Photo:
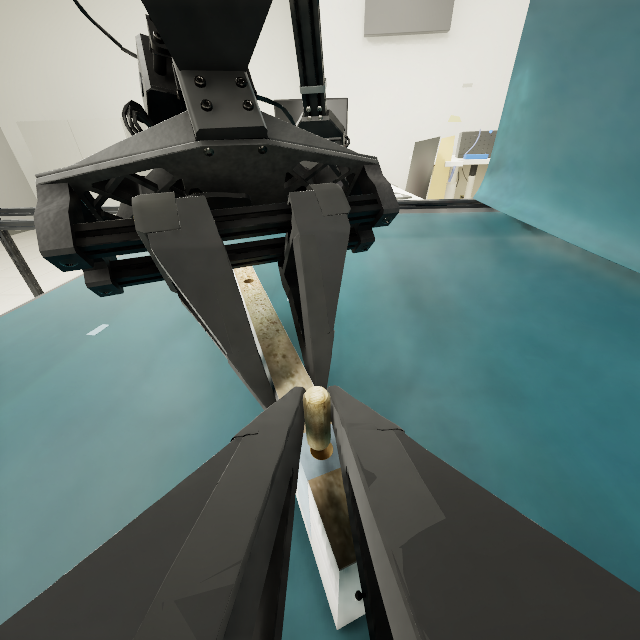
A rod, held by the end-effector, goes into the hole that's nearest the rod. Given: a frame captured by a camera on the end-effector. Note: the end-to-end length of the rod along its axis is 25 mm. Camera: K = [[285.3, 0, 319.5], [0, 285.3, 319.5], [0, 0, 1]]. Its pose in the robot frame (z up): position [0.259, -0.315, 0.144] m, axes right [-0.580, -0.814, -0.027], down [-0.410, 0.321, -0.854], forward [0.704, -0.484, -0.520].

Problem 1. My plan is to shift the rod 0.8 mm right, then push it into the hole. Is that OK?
Not yet. Swing the rod's rear end 6° to the far side, pivoting on its lower end. Then make that move, and slide it straight in.
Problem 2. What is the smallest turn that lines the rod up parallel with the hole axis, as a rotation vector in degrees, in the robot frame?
[4, 5, 0]
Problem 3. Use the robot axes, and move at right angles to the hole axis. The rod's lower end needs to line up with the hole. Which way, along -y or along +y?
-y
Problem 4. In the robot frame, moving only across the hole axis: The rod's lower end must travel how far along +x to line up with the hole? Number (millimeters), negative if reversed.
-0.2
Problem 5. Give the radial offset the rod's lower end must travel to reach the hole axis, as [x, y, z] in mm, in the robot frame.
[-0.2, -0.9, 0.0]
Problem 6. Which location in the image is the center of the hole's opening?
x=321, y=449
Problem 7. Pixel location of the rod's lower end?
x=318, y=441
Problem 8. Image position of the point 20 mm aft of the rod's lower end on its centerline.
x=317, y=405
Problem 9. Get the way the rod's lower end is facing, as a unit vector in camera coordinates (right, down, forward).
[0.03, 0.79, 0.61]
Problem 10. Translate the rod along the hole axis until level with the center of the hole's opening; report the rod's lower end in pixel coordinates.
x=319, y=450
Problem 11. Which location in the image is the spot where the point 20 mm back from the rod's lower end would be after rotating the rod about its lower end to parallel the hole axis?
x=317, y=399
